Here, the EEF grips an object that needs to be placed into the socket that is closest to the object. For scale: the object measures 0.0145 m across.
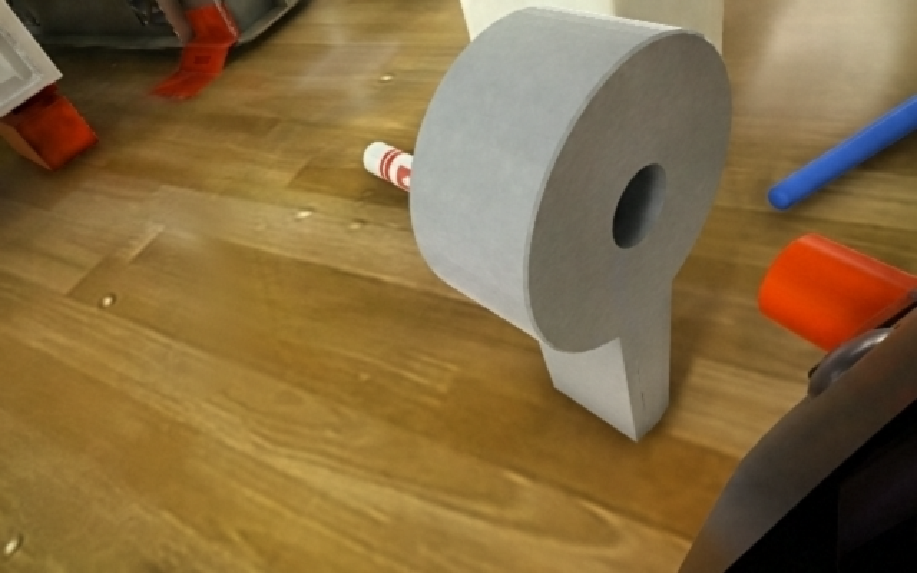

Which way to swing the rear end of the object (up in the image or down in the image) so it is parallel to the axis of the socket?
Up

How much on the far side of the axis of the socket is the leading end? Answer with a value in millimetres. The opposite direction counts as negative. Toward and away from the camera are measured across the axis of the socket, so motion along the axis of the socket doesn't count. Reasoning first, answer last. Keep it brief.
Leading end at (790, 276), socket at (640, 207)
Gap along the axis ≈ 30.9 mm
Pushed straight in, it lands at (624, 210)
Its miss has a component of 13.1 px closer to the camera
Scale that way ≈ 2.57 px/mm
Offset = 13.1 / 2.57 = 5.1 mm
Answer: -5.1

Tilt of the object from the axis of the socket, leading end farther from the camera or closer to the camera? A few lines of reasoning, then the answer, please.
Leading end at (790, 276)
10 mm back along its center line: (852, 307)
If it were straight, that would be at (859, 304)
The difference has a component of 2.7 px closer to the camera
At about 1.34 px/mm, that's 2.7 / 1.34 = 2.0 mm
Its rear end leans asin(2.0 / 10) = 12° that way, so its leading end points farther from the camera
Answer: Farther

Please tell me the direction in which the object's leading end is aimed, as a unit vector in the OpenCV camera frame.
[-0.49, -0.45, 0.75]

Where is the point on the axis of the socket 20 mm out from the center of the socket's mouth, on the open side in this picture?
(739, 246)
